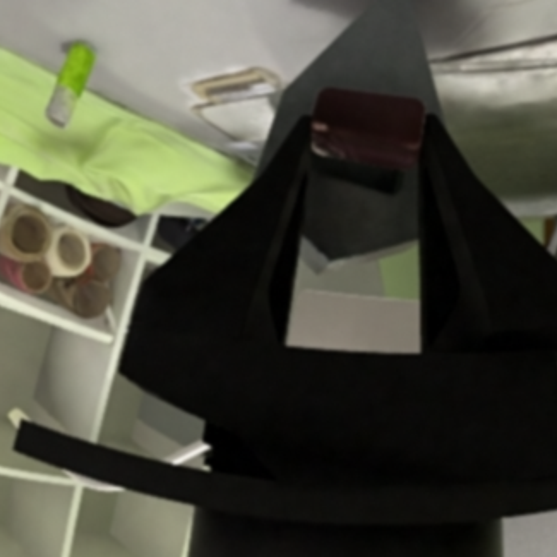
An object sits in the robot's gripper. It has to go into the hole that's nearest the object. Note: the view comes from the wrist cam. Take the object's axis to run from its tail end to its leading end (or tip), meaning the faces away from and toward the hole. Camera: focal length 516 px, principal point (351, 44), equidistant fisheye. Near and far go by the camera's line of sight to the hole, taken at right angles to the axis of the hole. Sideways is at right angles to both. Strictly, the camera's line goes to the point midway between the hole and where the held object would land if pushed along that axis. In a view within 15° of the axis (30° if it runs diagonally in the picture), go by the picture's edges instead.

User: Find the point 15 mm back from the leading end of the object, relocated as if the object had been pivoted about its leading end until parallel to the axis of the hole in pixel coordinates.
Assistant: (377, 124)
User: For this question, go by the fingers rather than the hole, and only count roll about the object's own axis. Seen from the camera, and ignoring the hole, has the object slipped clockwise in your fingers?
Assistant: Yes
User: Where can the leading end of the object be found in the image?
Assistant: (366, 143)
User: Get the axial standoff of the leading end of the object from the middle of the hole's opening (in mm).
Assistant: 16.4
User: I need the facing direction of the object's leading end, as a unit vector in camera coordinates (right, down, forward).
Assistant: [0.11, 0.55, 0.83]
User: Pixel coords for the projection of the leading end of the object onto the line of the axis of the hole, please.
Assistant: (365, 144)
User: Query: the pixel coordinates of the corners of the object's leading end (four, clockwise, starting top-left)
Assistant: (323, 114), (420, 130), (412, 173), (312, 156)
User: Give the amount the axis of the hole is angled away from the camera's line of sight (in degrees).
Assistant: 22
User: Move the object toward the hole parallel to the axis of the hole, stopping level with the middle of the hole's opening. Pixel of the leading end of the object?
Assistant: (356, 160)
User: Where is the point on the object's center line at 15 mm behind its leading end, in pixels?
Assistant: (362, 123)
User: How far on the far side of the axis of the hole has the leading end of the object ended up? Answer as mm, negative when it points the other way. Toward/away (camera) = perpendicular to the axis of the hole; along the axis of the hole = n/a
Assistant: 0.4
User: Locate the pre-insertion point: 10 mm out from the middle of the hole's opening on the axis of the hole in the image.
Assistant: (361, 151)
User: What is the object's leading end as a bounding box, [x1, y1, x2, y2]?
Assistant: [312, 114, 420, 173]
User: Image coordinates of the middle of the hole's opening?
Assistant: (356, 161)
